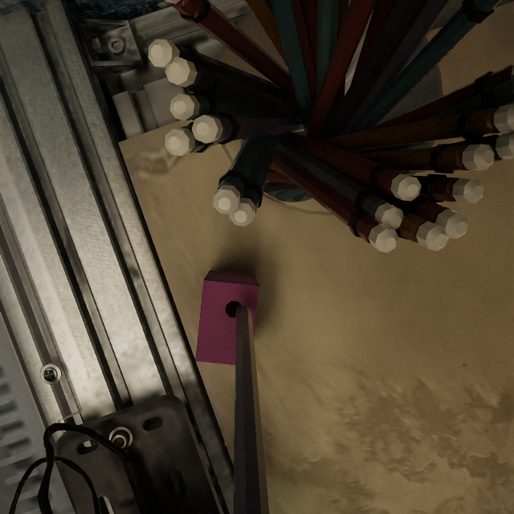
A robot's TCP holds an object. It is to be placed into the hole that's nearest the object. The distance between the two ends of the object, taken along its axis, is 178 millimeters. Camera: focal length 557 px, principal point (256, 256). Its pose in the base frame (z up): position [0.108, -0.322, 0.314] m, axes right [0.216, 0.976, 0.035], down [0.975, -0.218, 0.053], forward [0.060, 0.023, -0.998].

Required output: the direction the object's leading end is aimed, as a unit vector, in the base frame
[-0.11, 0.03, -0.99]
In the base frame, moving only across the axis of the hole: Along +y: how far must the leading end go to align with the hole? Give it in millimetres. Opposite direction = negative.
-4
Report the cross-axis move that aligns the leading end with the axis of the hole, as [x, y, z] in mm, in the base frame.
[-1.1, -4.2, 0.0]
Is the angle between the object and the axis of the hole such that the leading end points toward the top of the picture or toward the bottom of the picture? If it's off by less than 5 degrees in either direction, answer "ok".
up
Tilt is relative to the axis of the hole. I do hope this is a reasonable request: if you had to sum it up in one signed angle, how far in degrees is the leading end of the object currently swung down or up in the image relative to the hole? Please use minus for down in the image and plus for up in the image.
+7°
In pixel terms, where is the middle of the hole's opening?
(233, 309)
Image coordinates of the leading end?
(243, 312)
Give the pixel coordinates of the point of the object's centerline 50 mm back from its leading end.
(244, 349)
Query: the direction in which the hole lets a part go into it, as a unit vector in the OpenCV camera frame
[-0.04, -0.05, 1.00]
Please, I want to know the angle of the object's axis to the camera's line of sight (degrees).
15 degrees
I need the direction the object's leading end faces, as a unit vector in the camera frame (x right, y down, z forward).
[-0.03, -0.17, 0.98]
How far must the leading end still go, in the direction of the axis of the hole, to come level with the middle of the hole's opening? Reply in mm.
Can't tell exactly when looking along the axis: about 0 to 23 mm. A side view would help.
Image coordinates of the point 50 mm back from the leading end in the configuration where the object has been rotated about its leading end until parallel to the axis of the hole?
(245, 333)
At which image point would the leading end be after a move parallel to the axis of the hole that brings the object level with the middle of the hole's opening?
(243, 309)
